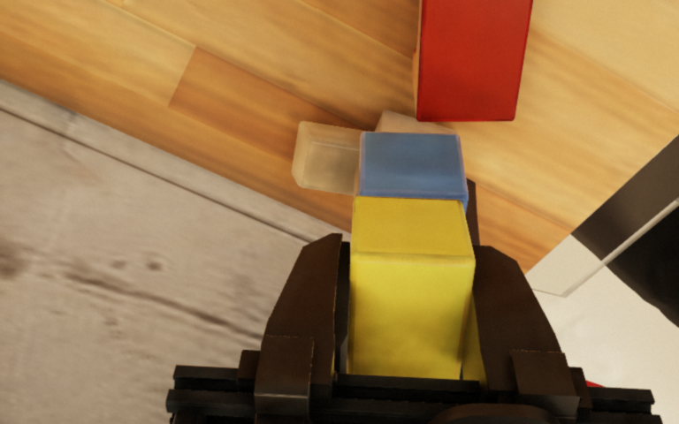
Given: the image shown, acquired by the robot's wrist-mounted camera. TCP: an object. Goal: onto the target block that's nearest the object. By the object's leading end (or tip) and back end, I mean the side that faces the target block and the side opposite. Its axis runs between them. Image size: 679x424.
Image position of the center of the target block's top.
(405, 275)
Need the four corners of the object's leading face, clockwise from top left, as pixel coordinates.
(353, 193), (462, 197), (441, 371), (347, 367)
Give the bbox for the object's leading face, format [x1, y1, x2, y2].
[347, 193, 462, 371]
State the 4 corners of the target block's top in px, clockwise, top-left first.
(360, 192), (471, 196), (443, 343), (351, 339)
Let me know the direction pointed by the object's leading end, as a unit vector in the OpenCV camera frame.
[0.04, -0.51, 0.86]
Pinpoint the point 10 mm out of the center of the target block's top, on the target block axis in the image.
(407, 301)
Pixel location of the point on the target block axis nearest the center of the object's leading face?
(406, 289)
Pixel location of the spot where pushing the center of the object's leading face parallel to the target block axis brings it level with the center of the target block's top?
(399, 274)
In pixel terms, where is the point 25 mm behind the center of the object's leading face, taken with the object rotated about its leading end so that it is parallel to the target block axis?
(403, 362)
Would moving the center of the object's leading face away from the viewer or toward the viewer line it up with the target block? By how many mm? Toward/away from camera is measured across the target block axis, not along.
0 mm
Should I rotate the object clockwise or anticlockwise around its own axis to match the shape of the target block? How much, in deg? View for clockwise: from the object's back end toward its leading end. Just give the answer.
clockwise, 1°
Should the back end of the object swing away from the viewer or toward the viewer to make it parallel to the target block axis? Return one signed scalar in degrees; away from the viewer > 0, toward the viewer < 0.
11
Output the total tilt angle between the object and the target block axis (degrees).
11°
